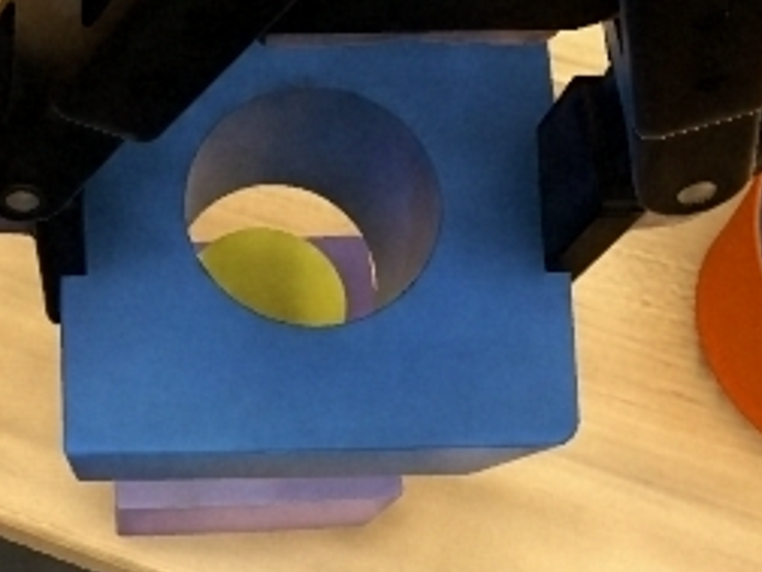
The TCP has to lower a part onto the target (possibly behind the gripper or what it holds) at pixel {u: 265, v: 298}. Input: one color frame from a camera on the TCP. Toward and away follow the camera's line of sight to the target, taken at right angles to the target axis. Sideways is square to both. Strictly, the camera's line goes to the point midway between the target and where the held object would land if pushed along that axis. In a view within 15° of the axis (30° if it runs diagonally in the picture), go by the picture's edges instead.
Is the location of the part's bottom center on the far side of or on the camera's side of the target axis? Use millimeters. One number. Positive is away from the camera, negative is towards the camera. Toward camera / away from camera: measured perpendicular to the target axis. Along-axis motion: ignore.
-16
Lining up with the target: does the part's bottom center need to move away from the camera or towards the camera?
Away
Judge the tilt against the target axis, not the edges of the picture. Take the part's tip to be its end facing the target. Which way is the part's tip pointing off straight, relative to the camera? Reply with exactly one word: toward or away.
away
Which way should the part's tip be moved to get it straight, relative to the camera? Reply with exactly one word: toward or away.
toward
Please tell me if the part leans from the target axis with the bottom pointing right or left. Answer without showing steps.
Left
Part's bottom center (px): [271, 279]
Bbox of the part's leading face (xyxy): [70, 87, 489, 482]
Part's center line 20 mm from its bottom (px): [290, 243]
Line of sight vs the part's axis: 20 degrees
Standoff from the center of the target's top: 39 mm
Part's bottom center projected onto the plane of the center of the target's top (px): [244, 356]
